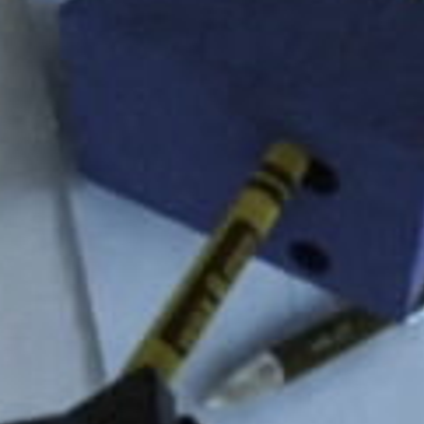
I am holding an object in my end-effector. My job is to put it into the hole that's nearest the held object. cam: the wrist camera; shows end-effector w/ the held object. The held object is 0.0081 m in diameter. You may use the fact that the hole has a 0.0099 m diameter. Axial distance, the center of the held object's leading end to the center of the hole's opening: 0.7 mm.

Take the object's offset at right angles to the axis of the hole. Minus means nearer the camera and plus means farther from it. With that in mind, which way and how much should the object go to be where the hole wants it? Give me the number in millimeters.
+2.5 mm

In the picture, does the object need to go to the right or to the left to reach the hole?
It needs to go to the right.

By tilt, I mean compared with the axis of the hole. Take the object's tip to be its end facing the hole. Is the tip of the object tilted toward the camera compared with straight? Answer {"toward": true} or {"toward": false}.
{"toward": true}

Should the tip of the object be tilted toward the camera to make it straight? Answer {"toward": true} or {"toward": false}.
{"toward": false}
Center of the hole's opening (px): (316, 176)
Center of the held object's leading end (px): (291, 153)
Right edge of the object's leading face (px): (308, 165)
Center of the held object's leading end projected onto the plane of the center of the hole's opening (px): (293, 151)
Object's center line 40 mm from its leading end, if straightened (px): (190, 302)
